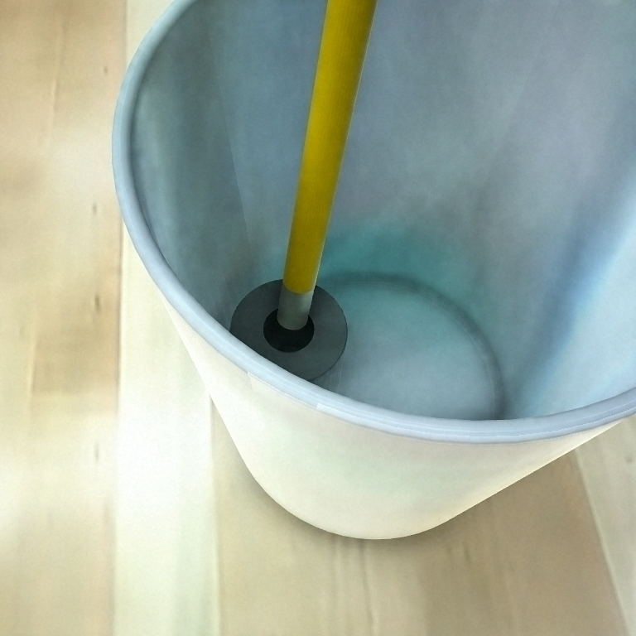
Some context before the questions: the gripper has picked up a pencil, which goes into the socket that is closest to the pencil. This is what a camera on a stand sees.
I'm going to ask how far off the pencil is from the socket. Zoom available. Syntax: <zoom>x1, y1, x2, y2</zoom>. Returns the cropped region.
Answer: <zoom>200, 240, 360, 400</zoom>
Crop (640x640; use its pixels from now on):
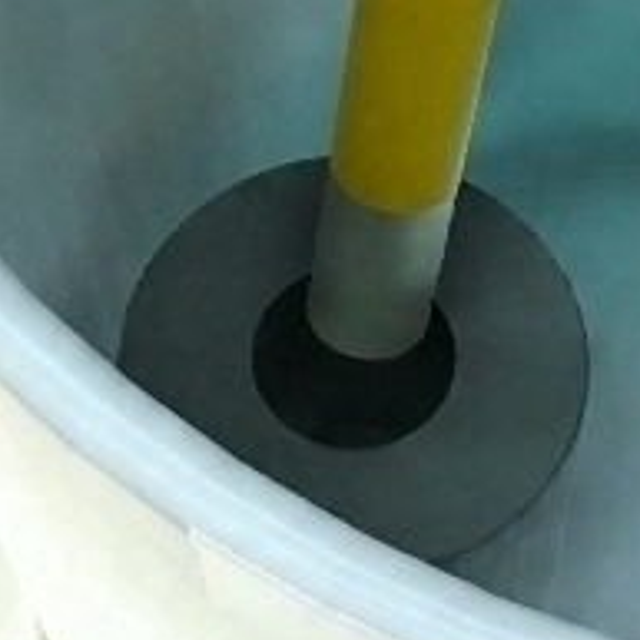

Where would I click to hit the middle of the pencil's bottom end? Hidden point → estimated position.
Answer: (363, 331)

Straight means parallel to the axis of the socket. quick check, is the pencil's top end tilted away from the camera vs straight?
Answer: yes

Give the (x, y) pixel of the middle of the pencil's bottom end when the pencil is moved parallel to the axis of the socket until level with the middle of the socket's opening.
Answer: (363, 358)

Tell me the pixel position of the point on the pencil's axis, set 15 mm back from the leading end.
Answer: (395, 163)

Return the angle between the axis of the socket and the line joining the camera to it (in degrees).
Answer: 26.2

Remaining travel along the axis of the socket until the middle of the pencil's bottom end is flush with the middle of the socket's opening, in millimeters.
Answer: 4 mm

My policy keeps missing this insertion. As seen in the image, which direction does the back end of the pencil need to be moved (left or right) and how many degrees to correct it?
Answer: Left, 6.5 degrees

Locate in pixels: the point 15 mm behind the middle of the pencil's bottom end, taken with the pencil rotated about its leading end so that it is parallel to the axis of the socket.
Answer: (364, 205)

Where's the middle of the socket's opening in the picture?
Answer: (354, 355)
